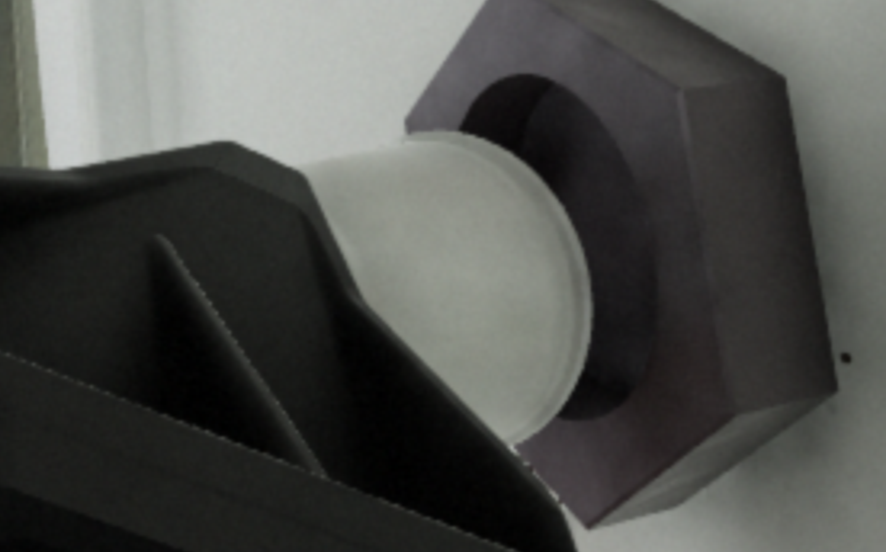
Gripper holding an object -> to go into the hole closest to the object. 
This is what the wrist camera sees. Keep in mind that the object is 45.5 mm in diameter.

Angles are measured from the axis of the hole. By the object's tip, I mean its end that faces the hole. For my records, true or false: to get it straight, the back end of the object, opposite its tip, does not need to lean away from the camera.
False
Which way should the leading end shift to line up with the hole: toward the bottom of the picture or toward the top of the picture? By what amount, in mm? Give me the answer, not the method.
4.0 mm up
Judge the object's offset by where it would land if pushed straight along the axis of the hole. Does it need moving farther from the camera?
No.
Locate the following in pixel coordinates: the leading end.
(449, 288)
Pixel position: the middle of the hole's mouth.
(541, 243)
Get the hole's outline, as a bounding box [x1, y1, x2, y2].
[447, 74, 657, 420]
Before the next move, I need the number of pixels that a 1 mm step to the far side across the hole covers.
3.9
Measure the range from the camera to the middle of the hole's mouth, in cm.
23.2 cm
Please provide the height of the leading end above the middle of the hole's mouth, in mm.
14.9
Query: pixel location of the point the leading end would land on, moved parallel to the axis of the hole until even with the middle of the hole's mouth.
(533, 273)
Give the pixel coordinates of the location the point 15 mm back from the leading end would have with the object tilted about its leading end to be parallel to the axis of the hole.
(360, 303)
